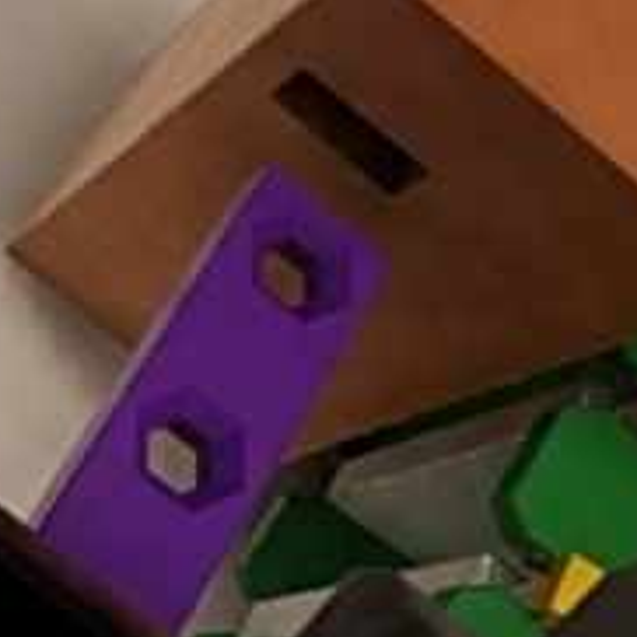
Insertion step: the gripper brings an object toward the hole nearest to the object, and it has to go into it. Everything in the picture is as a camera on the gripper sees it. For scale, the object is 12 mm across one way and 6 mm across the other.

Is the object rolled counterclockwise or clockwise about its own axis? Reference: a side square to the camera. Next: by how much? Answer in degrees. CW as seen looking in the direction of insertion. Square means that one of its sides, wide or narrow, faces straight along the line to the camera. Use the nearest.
12° clockwise
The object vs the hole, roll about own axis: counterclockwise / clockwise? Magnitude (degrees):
1° counterclockwise
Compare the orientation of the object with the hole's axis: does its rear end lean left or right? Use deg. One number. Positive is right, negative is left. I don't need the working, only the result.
2
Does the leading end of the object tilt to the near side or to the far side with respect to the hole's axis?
far side
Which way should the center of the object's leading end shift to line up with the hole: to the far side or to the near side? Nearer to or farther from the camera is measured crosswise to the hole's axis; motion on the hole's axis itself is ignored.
near side
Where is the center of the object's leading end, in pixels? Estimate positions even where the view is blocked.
(313, 227)
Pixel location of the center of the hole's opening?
(348, 134)
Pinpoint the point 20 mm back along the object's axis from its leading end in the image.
(194, 423)
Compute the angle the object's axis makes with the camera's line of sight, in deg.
54
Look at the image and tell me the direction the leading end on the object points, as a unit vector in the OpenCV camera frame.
[0.47, -0.75, 0.47]
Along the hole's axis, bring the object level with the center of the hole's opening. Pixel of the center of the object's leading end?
(361, 156)
